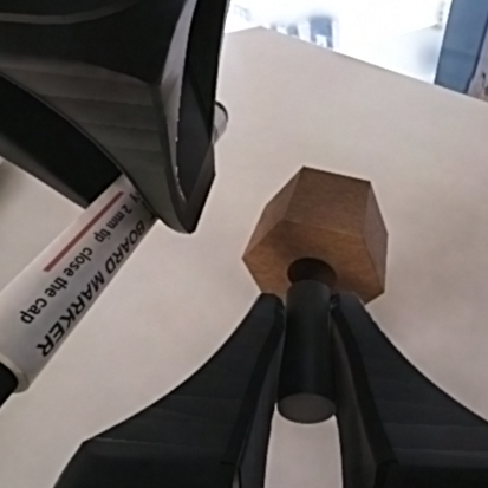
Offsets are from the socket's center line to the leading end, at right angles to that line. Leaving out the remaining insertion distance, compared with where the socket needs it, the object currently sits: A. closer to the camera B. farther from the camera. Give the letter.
A

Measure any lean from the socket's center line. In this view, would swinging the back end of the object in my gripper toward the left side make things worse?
No

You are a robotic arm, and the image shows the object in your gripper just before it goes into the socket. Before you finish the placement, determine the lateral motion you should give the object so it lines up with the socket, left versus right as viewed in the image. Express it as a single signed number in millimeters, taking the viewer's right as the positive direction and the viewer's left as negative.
-1 mm
